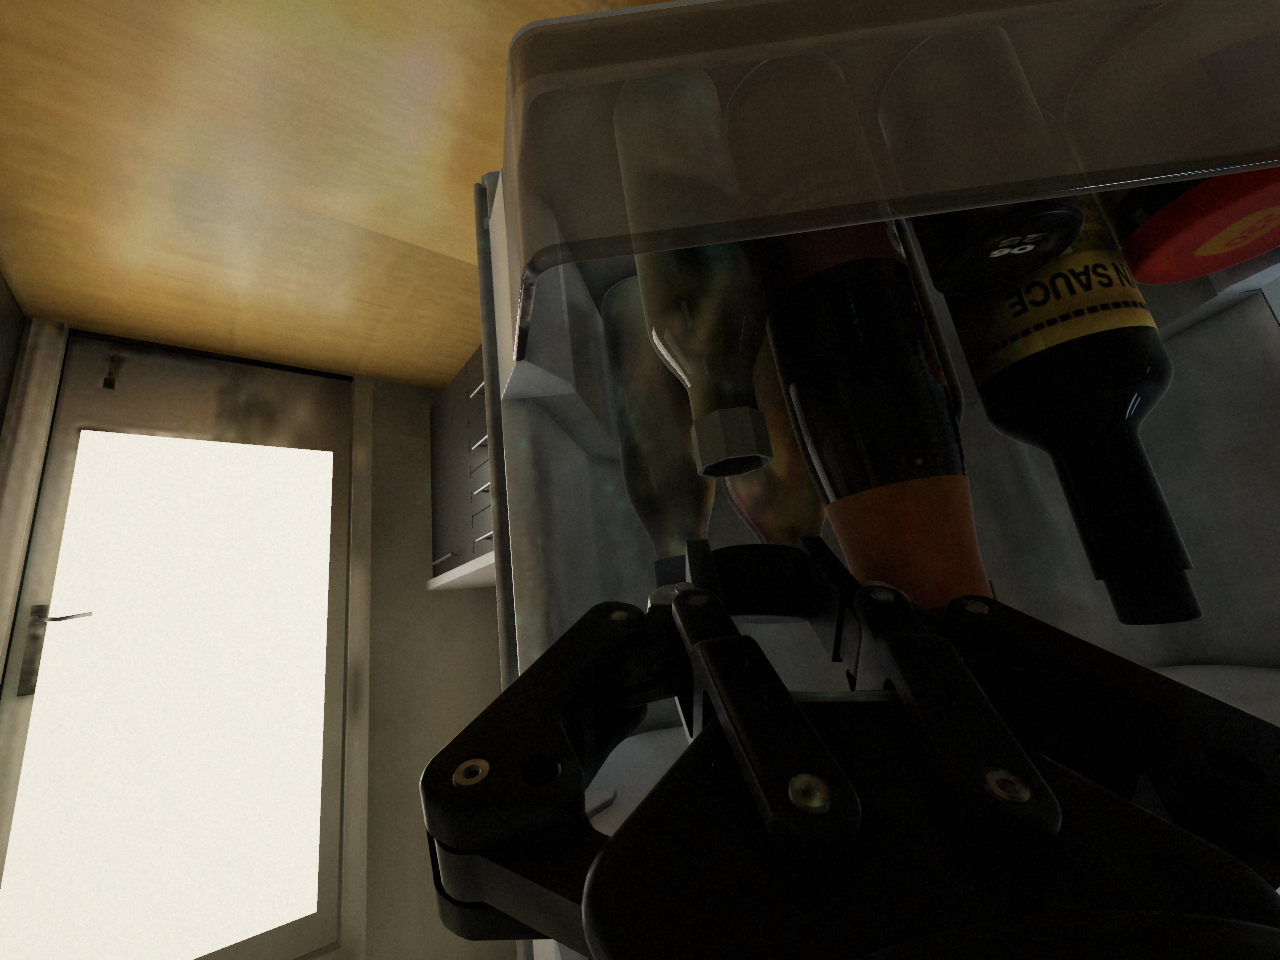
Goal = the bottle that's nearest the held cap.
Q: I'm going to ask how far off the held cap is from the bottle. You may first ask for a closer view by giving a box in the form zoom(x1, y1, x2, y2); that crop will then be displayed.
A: zoom(570, 400, 880, 710)
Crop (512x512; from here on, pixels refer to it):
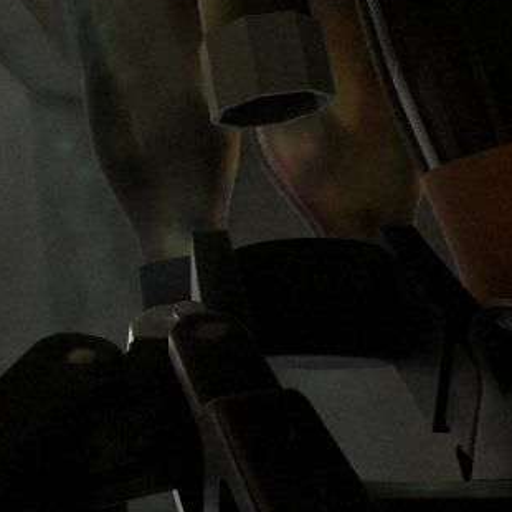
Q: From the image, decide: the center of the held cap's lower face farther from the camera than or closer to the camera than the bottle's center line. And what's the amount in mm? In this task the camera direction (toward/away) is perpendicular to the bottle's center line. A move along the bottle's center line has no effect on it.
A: 3.7 mm closer
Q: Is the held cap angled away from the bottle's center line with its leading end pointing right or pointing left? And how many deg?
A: 9° right
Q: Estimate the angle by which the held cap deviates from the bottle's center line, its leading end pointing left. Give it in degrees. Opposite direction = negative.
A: -9
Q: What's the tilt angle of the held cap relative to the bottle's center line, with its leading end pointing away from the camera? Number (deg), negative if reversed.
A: 7
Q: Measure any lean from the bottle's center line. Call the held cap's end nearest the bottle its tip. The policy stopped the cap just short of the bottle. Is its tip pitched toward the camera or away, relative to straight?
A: Its tip is pitched away from the camera.
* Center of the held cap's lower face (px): (309, 254)
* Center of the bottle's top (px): (271, 111)
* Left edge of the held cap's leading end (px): (227, 256)
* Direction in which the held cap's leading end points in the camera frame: [0.03, -0.94, 0.34]
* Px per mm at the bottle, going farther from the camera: 1.2
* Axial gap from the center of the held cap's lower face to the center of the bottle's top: 30.0 mm
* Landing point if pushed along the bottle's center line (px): (278, 105)
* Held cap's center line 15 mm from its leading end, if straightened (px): (325, 335)
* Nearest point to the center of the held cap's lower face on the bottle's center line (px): (301, 257)
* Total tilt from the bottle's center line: 11°
